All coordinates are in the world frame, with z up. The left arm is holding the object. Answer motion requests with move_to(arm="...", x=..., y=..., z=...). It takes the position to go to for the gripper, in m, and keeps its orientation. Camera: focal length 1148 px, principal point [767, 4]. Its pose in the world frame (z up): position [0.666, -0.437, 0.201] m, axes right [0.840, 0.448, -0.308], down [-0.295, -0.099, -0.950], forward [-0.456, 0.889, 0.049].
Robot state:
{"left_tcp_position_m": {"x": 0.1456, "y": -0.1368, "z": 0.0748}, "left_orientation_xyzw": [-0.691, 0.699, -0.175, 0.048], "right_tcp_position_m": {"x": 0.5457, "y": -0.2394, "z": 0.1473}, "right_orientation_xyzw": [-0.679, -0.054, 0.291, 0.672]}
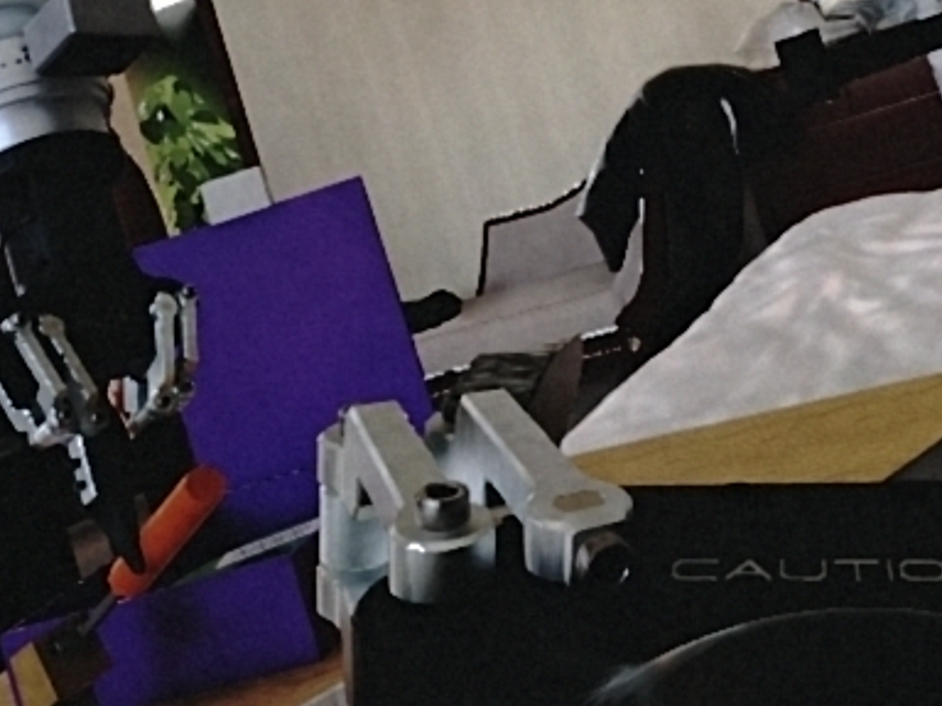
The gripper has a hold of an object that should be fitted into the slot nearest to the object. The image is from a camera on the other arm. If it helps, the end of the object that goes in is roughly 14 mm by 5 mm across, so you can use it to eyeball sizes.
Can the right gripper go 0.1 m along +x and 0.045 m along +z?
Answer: move_to(arm="right", x=0.6457, y=-0.2394, z=0.1923)
